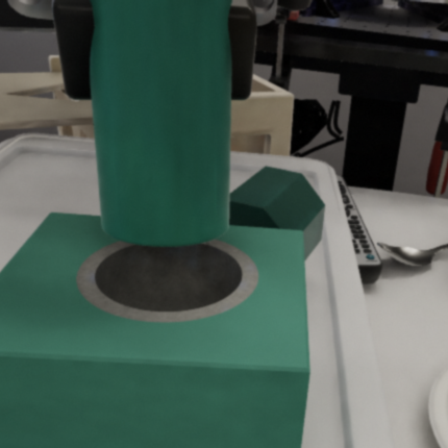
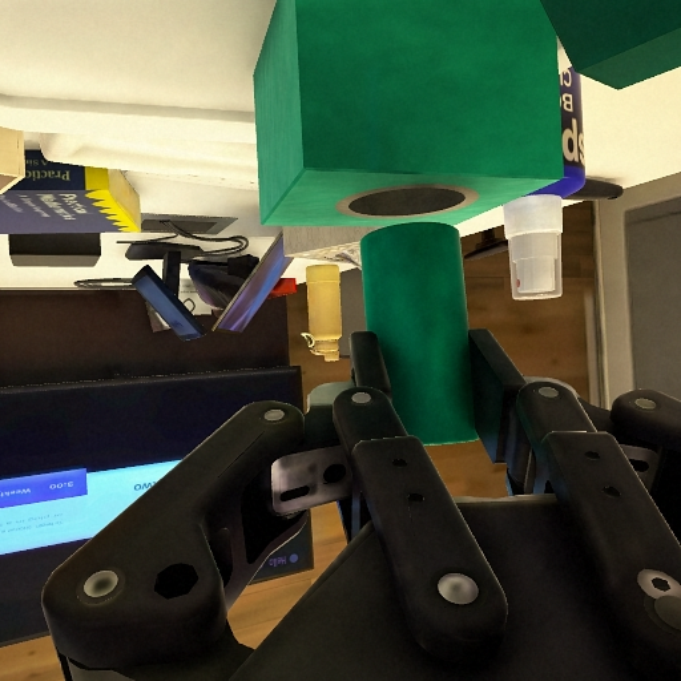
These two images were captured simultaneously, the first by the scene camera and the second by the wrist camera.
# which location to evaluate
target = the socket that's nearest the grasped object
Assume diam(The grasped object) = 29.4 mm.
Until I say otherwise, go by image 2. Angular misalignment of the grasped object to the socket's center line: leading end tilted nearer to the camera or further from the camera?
Further
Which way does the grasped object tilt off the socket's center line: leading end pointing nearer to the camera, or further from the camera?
Further
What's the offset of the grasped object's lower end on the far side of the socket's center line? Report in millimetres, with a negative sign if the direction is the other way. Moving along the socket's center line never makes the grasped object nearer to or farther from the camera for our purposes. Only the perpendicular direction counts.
-3.2
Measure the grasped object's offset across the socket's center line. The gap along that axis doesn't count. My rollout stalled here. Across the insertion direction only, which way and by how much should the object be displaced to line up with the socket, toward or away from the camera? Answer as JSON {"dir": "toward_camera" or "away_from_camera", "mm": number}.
{"dir": "away_from_camera", "mm": 3.2}
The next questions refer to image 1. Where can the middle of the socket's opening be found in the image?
(170, 272)
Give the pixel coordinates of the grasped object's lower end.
(167, 226)
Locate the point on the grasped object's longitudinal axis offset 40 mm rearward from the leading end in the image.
(160, 43)
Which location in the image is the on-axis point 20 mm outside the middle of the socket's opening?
(167, 195)
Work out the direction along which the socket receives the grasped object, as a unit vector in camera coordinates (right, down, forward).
[-0.10, 0.84, 0.53]
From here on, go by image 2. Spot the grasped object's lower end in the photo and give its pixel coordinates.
(409, 237)
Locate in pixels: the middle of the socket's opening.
(406, 203)
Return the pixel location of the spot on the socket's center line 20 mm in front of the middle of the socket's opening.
(409, 269)
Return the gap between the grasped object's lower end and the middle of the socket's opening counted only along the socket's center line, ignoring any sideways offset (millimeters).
10.8 mm
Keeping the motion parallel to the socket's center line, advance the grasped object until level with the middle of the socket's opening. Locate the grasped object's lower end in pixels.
(407, 200)
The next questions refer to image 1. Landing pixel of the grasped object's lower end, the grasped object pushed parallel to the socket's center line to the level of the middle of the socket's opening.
(168, 266)
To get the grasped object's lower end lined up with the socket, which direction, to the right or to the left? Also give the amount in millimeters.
Right, 0.4 mm
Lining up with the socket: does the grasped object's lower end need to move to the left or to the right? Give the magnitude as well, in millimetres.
Right, 0.4 mm
